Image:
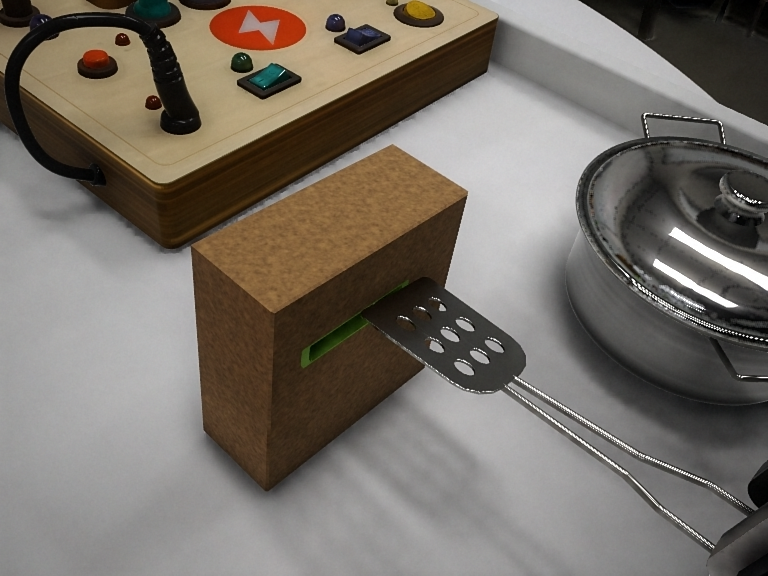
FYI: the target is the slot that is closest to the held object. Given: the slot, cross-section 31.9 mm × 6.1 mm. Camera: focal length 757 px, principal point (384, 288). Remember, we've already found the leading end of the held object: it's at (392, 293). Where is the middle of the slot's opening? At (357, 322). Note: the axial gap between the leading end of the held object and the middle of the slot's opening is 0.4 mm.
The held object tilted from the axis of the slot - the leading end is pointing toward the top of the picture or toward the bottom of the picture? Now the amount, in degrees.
Down, 1 degree

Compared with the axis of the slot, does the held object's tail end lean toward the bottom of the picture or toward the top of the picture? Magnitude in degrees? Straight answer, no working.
Up, 1 degree

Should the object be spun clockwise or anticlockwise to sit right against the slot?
anticlockwise

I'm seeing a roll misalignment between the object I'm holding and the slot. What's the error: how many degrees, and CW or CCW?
8° CW

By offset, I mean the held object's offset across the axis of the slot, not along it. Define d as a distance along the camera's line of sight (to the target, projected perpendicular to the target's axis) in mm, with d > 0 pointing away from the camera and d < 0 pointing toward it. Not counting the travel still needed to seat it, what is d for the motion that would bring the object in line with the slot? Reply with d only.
-5.3

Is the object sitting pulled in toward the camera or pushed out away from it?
Pushed out away from the camera, 5.3 mm.
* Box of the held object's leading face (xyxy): [357, 274, 425, 314]
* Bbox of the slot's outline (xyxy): [308, 284, 402, 363]
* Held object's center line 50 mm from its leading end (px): (559, 413)
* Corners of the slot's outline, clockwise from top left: (309, 346), (402, 284), (399, 301), (308, 363)
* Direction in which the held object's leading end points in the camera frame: [-0.73, -0.53, 0.43]
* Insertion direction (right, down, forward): [-0.73, -0.54, 0.43]
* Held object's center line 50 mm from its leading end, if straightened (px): (557, 416)
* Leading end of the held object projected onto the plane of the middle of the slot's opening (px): (391, 292)
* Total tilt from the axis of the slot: 1 degree
